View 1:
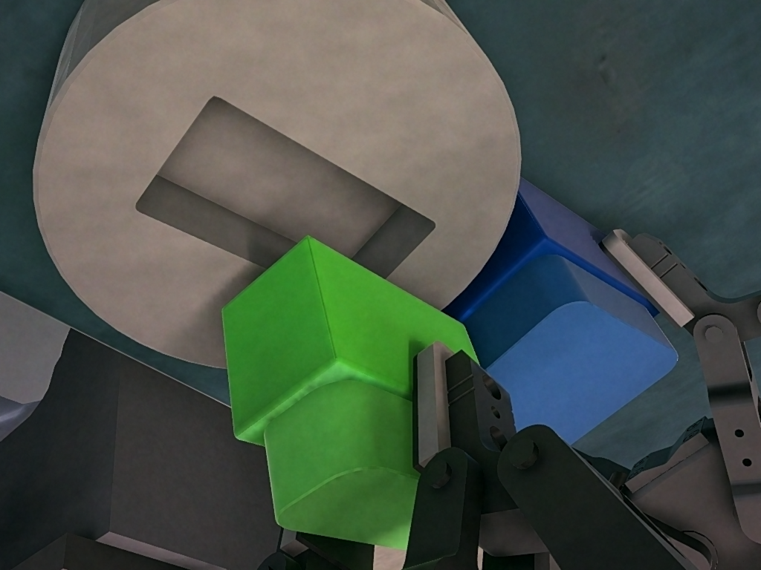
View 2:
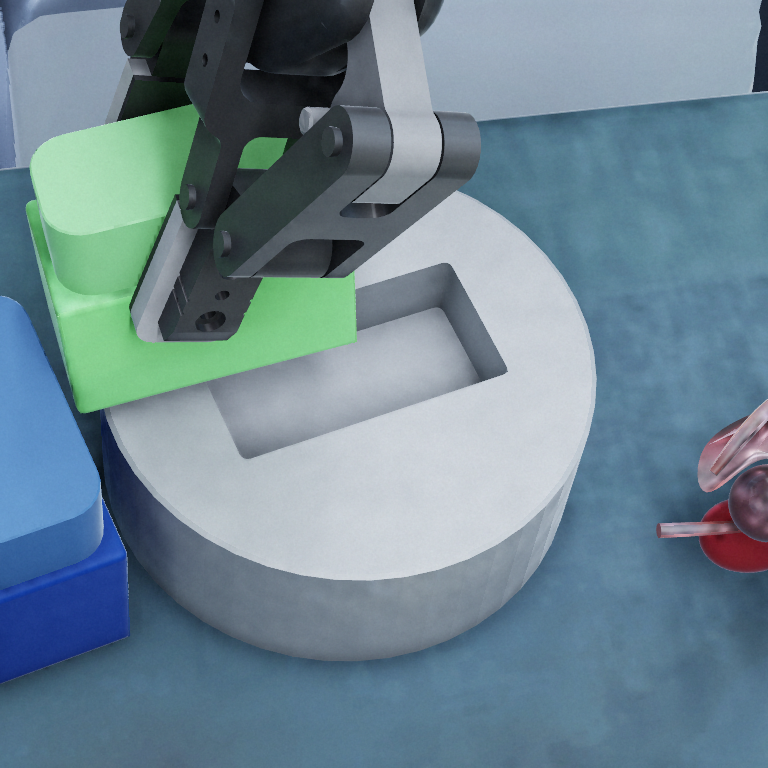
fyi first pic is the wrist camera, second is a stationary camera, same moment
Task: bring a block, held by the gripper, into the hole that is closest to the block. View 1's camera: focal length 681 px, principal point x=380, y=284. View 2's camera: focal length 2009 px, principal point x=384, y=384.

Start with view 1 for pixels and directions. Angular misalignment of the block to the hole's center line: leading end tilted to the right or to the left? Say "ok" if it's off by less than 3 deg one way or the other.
ok

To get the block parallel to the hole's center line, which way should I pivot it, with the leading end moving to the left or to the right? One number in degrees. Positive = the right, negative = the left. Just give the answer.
0

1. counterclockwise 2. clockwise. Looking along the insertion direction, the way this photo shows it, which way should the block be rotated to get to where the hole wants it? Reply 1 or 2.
1

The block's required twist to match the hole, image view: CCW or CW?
CCW

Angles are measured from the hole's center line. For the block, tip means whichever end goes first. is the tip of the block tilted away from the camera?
no

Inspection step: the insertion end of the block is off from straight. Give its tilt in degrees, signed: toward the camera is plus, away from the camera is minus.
6°

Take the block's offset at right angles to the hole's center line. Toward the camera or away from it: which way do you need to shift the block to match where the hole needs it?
Toward
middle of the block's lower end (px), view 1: x=352, y=317
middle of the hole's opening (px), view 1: x=296, y=217
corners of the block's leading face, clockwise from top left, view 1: x=218, y=309, x=307, y=231, x=465, y=324, x=384, y=380
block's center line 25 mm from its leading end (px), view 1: x=372, y=394
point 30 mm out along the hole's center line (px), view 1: x=314, y=303
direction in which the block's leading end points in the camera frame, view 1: [-0.23, -0.74, 0.63]
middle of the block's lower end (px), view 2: x=202, y=324
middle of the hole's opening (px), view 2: x=349, y=356
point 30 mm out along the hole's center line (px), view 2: x=359, y=279
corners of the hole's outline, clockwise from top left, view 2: x=186, y=340, x=448, y=260, x=511, y=372, x=242, y=461
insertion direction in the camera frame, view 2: [-0.09, 0.55, 0.83]
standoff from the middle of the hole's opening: 6 mm
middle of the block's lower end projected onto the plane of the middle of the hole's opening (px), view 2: x=201, y=338
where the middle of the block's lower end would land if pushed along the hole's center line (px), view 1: x=348, y=303

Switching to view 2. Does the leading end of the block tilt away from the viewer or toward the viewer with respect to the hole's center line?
toward

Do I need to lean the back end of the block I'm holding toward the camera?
Yes.
